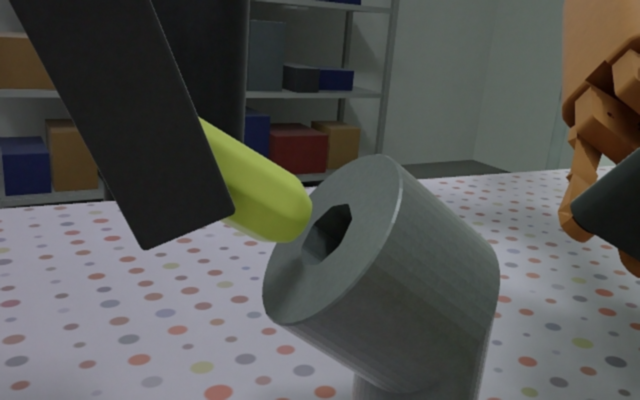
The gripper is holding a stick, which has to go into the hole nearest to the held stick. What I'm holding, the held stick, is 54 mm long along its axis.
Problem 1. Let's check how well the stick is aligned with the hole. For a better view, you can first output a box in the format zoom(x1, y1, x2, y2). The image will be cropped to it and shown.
zoom(200, 120, 430, 350)
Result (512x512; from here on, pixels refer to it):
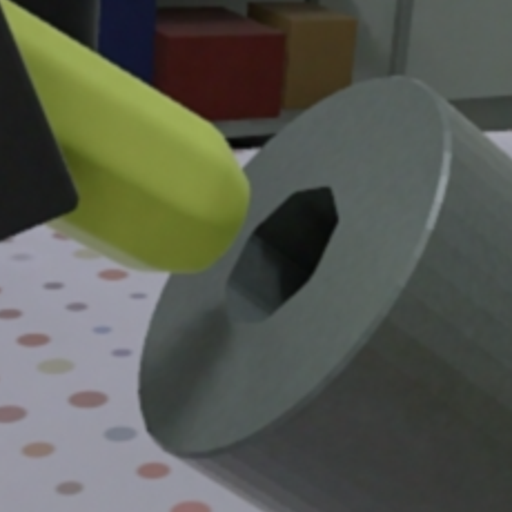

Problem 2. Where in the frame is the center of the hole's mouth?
[279, 254]

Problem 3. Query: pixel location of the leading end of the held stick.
[220, 225]

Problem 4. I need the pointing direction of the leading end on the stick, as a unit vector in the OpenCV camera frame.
[0.77, 0.46, 0.44]

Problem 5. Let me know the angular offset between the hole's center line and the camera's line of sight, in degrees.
64°

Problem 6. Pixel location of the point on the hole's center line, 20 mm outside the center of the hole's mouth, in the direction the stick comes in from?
[151, 159]

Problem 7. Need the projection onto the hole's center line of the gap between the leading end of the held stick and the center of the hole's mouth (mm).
7.9 mm

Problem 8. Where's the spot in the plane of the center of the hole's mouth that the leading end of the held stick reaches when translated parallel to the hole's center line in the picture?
[269, 261]

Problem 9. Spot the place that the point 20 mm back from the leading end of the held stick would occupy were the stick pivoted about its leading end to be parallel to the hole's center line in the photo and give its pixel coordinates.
[86, 127]

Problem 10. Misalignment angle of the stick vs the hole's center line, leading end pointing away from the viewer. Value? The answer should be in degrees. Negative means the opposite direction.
+3

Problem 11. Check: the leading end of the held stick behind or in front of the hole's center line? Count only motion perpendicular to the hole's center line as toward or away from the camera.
Behind

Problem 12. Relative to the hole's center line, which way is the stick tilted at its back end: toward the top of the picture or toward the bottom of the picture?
Down

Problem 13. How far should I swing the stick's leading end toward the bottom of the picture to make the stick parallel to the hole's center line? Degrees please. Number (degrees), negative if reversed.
+6
